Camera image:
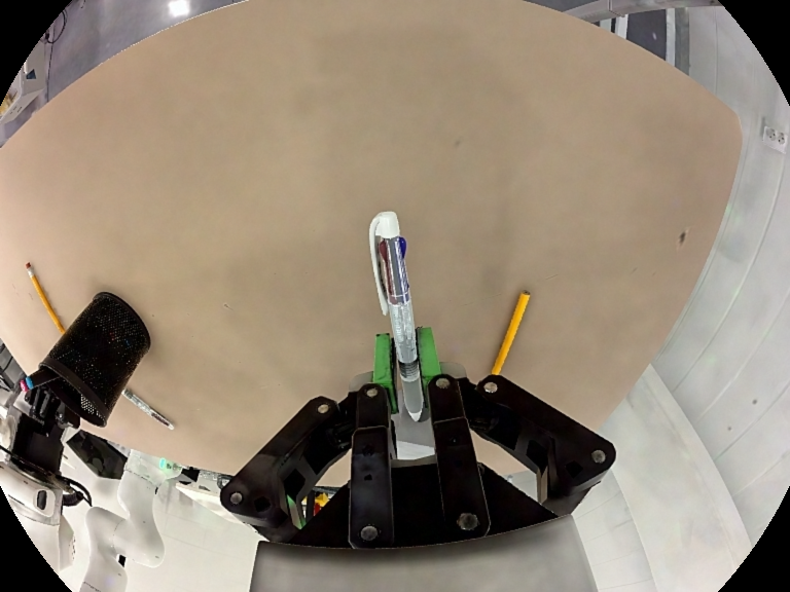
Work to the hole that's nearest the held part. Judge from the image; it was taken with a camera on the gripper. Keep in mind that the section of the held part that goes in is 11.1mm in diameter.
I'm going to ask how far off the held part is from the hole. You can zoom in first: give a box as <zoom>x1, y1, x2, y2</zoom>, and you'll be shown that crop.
<zoom>380, 380, 490, 490</zoom>
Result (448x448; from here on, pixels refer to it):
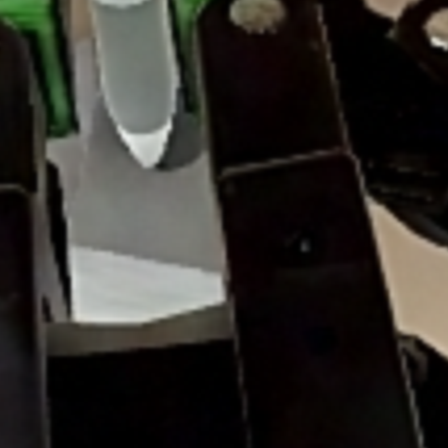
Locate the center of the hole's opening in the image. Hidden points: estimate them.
[165, 127]
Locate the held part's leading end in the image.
[149, 158]
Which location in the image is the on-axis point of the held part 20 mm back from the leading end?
[140, 95]
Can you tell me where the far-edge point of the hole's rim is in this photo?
[179, 87]
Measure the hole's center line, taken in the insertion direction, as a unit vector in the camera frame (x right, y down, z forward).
[-0.05, 0.67, 0.74]
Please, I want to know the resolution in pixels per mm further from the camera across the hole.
5.3
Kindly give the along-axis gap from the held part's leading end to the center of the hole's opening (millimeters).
2.4 mm
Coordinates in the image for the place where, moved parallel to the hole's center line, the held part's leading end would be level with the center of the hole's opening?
[147, 163]
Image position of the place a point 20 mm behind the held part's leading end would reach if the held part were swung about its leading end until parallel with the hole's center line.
[163, 117]
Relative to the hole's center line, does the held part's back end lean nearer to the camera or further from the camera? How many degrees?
Further, 8°
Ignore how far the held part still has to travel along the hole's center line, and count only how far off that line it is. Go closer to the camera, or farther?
Farther.
